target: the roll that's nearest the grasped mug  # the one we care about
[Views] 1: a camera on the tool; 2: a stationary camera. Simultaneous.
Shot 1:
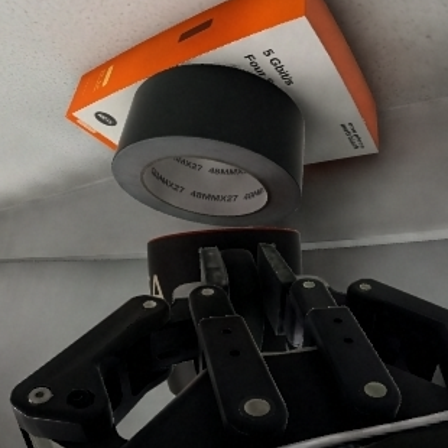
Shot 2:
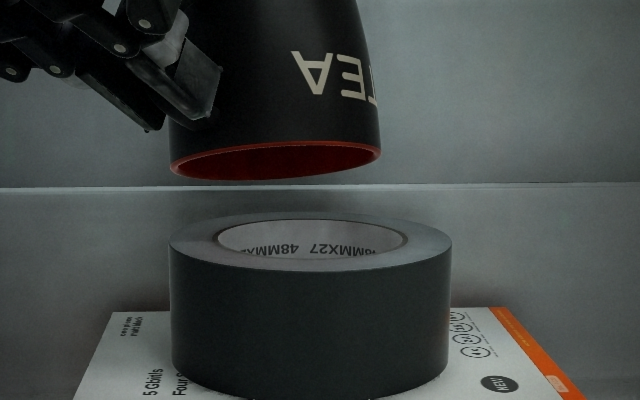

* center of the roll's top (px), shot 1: (204, 190)
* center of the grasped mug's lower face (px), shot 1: (223, 239)
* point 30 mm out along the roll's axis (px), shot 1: (195, 236)
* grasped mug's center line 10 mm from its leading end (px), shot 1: (224, 256)
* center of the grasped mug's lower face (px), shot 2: (276, 164)
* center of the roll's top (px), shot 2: (310, 236)
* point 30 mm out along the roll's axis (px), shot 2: (310, 165)
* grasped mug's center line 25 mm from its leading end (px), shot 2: (272, 105)
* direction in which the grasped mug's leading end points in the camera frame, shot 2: [0.08, 0.99, -0.12]
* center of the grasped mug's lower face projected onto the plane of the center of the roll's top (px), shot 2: (276, 233)
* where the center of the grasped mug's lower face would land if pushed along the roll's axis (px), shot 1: (230, 194)

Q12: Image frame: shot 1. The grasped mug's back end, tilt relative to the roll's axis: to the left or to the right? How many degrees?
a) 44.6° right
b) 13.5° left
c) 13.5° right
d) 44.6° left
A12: c

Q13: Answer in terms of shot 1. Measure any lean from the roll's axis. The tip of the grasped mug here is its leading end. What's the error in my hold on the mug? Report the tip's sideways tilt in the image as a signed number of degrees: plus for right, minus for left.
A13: -13.5°

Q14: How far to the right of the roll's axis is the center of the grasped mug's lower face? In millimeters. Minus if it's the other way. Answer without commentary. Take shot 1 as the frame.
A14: +16.0

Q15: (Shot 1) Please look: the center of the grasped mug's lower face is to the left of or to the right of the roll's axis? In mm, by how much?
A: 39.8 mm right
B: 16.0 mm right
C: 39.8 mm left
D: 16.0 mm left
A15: B

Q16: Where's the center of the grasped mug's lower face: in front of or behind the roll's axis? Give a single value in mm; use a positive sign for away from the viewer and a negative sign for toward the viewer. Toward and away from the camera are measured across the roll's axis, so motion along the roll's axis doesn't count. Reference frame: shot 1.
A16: -1.9

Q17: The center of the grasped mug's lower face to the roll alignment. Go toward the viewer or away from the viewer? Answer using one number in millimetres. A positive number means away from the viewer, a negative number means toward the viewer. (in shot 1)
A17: +1.9

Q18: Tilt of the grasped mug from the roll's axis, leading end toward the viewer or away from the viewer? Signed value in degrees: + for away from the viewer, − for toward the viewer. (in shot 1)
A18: -11.4

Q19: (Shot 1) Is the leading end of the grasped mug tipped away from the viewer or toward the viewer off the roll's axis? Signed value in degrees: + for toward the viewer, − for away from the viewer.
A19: +11.4
